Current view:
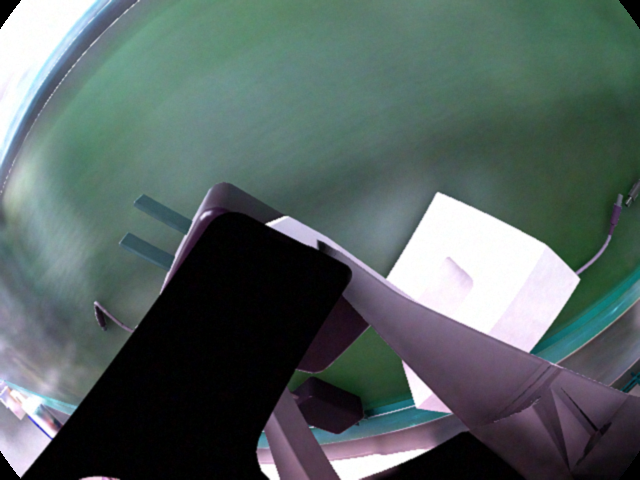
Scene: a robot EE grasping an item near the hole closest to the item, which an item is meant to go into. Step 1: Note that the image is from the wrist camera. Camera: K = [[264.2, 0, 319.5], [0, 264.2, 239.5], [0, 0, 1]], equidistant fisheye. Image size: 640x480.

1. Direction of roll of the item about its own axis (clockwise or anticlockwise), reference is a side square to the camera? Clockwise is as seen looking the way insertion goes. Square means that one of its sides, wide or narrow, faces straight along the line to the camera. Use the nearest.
Clockwise
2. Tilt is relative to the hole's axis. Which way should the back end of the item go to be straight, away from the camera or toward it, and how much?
Away from the camera, 21.2 degrees.
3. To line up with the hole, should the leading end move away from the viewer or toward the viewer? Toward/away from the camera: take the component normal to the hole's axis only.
Away
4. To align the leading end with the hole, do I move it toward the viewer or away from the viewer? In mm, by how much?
Away, 2 mm
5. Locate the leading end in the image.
(343, 318)
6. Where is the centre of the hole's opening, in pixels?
(434, 306)
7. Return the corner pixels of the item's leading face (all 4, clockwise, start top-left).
(361, 263), (392, 306), (323, 375), (307, 327)
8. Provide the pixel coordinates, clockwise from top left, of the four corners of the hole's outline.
(447, 254), (476, 282), (415, 360), (401, 322)
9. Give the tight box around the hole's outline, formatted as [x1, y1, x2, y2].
[401, 254, 476, 360]
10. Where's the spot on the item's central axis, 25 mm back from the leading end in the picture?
(285, 295)
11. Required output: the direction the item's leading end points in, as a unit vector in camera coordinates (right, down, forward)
[0.76, 0.44, 0.47]
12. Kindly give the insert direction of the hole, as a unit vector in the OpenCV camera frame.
[0.90, 0.41, 0.13]
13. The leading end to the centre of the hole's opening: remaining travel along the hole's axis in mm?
36 mm
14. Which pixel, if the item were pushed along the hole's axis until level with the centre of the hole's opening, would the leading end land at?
(420, 346)
